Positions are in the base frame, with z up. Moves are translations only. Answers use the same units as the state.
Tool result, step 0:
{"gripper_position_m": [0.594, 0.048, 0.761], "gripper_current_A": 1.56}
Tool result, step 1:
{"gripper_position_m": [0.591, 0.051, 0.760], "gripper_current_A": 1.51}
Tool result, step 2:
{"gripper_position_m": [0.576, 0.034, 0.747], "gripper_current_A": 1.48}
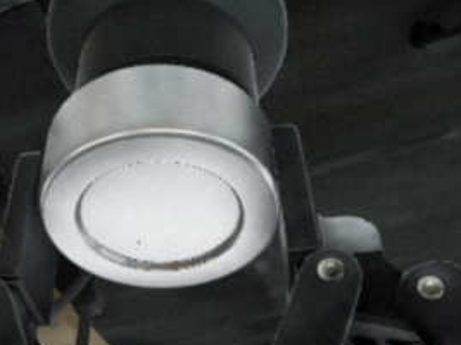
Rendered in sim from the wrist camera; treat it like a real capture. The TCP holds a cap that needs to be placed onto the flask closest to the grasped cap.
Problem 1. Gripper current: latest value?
1.48 A
